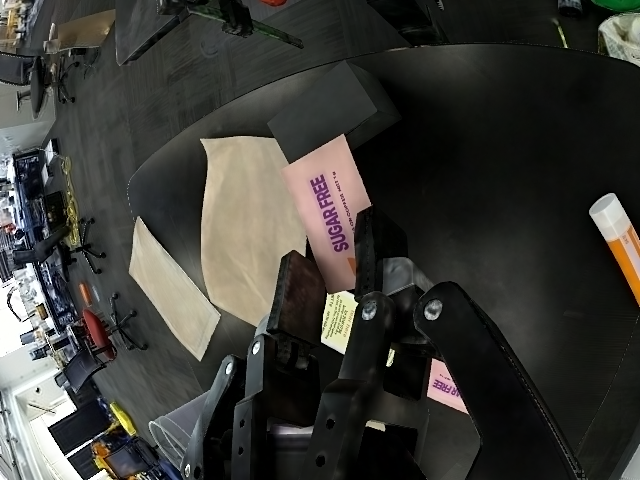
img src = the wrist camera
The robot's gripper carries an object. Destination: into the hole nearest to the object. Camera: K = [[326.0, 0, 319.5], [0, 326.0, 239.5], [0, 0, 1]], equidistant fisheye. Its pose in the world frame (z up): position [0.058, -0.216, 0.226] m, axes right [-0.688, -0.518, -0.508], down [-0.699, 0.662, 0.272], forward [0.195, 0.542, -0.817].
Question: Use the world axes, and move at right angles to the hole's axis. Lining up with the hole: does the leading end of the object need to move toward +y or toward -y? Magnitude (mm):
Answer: 0 mm
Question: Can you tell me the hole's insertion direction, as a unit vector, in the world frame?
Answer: [0.94, -0.34, 0.00]
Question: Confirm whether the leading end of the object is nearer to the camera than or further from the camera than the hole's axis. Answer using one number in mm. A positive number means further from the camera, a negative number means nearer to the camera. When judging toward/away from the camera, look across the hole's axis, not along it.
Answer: -25
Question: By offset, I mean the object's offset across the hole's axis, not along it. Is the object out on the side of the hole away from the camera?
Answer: No
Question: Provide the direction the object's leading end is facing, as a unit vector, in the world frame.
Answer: [0.90, -0.43, -0.09]
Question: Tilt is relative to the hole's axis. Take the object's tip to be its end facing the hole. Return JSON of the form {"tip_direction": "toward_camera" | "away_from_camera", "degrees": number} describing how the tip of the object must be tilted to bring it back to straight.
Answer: {"tip_direction": "toward_camera", "degrees": 2.0}
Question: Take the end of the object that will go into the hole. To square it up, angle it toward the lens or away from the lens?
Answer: Toward the lens
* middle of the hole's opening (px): (335, 142)
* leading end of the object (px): (310, 152)
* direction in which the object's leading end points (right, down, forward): [-0.35, -0.94, 0.02]
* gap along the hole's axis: 4 mm
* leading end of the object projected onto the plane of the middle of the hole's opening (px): (305, 143)
